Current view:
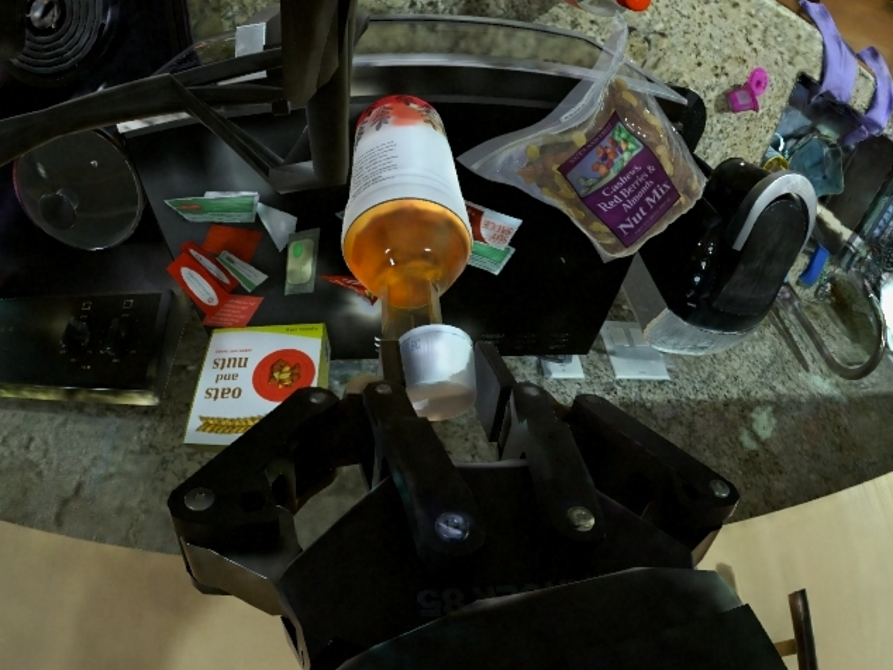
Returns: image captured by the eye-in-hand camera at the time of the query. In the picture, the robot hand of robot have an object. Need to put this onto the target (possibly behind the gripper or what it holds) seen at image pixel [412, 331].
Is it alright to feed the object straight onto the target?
No. Swing the object's back end 2 degrees right, pivoting on its leading end. Shift the object 8.0 mm left and 4.2 mm to the far side. Then push it straight on.
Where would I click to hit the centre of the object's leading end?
(433, 349)
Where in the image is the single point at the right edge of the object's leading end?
(472, 346)
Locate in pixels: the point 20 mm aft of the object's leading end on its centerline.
(436, 393)
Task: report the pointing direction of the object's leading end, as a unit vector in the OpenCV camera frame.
[0.04, -0.82, 0.57]
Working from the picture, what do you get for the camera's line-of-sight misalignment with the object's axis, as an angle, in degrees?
53 degrees
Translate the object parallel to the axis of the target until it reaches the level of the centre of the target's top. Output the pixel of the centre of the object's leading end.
(430, 323)
